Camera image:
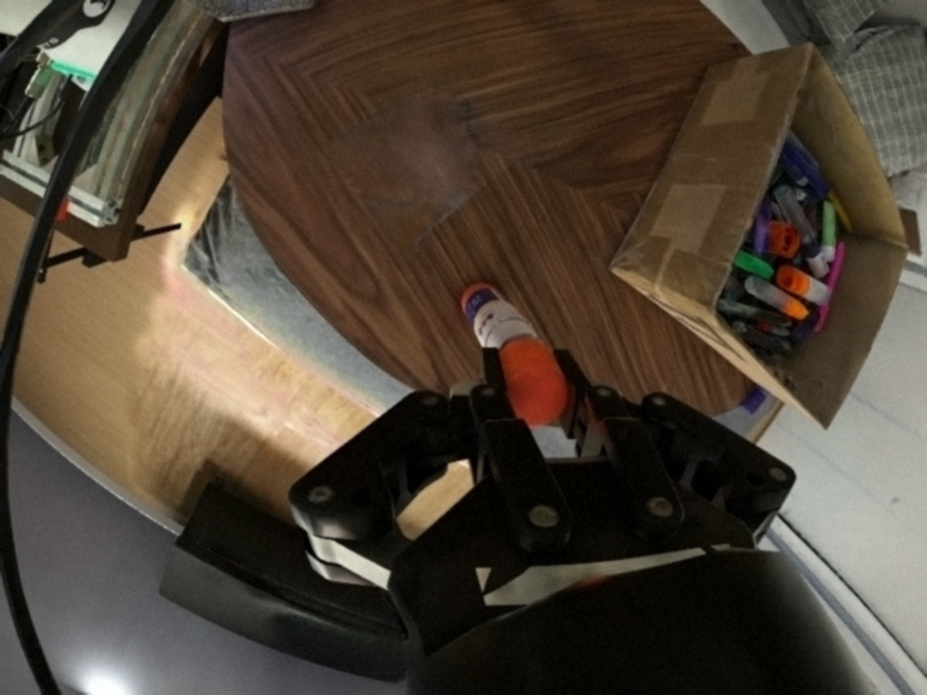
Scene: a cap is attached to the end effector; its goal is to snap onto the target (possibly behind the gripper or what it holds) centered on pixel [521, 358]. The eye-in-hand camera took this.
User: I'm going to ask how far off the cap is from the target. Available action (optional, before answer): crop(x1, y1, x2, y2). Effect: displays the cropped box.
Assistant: crop(440, 310, 570, 440)
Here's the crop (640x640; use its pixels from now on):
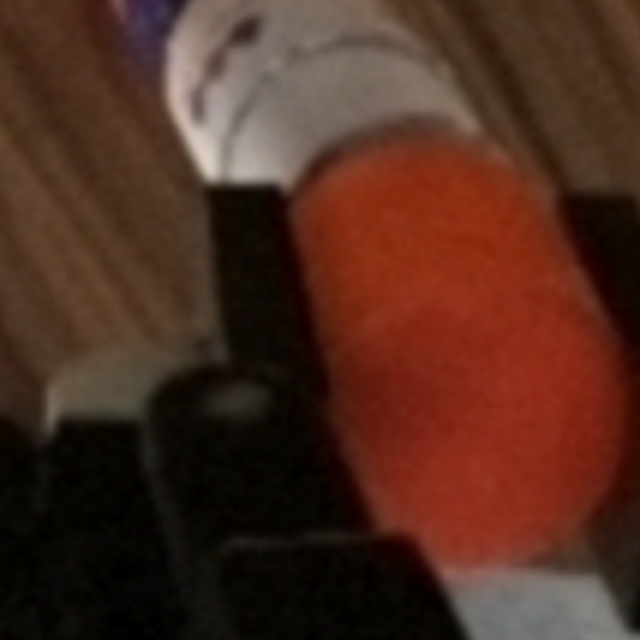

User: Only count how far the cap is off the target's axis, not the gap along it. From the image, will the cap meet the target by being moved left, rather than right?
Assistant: No

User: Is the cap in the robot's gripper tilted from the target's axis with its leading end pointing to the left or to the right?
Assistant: Right

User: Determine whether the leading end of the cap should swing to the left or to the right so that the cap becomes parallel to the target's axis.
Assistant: Left

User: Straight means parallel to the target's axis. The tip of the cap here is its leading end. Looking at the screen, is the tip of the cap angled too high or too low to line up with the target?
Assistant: Too high

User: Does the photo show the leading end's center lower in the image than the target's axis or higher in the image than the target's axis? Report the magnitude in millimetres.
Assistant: 0.5 mm lower

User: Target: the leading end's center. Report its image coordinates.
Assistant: [413, 282]

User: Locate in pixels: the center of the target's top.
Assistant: [403, 236]

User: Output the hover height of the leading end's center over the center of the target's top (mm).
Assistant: 8.9

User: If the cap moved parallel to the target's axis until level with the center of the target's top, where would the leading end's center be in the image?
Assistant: [385, 242]
